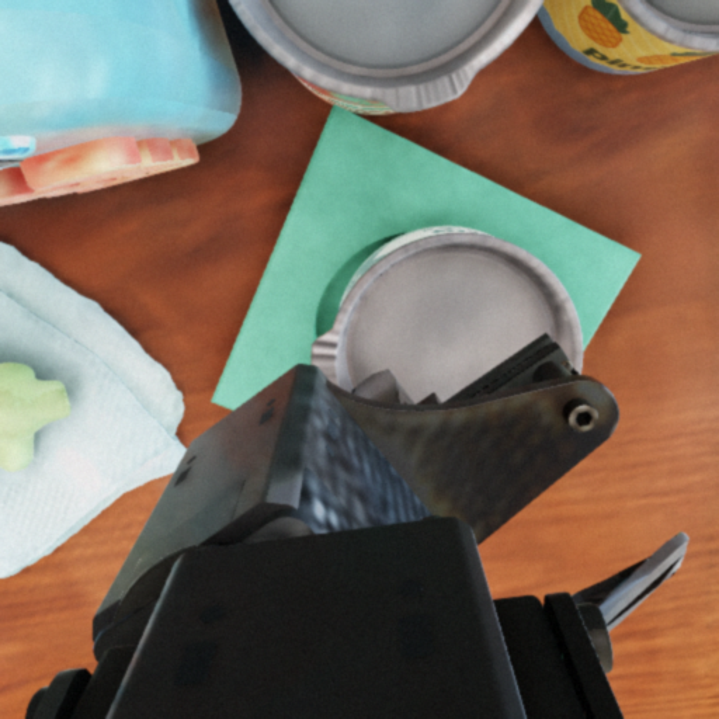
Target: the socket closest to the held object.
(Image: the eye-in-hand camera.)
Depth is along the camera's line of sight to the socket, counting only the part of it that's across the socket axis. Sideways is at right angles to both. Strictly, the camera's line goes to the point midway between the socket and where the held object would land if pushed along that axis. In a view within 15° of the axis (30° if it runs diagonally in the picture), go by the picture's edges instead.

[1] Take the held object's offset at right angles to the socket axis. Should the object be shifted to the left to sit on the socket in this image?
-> Yes

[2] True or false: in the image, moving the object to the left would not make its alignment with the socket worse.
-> True

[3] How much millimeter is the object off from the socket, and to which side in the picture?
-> 7.3 mm to the right

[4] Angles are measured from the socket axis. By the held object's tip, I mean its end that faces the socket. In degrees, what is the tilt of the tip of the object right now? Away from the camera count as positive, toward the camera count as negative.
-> +3°

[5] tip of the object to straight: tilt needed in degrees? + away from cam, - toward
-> -3°

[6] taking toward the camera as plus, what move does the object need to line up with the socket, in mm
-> -0.7 mm
